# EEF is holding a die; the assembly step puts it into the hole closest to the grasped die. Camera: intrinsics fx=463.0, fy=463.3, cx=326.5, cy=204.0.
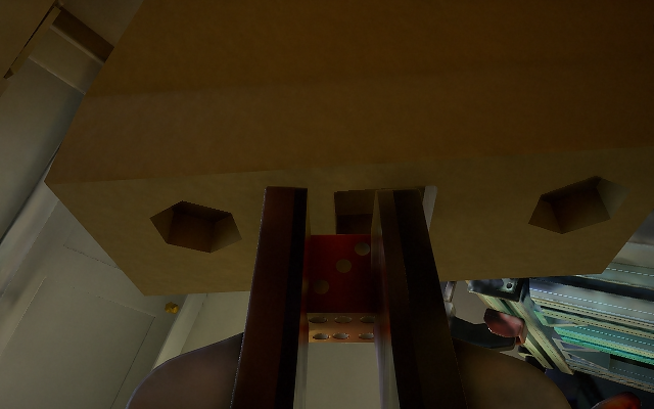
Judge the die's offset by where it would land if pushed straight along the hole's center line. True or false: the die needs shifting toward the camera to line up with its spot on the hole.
False
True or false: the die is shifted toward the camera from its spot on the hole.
True
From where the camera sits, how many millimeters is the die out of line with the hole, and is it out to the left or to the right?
8.7 mm, to the left
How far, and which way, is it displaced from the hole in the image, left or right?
8.7 mm left
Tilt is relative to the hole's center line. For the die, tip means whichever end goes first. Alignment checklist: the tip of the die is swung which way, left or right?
right
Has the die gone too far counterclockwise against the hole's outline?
No
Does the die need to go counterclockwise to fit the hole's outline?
Yes
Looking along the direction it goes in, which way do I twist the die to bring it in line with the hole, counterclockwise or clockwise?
Twist it 2° counterclockwise.
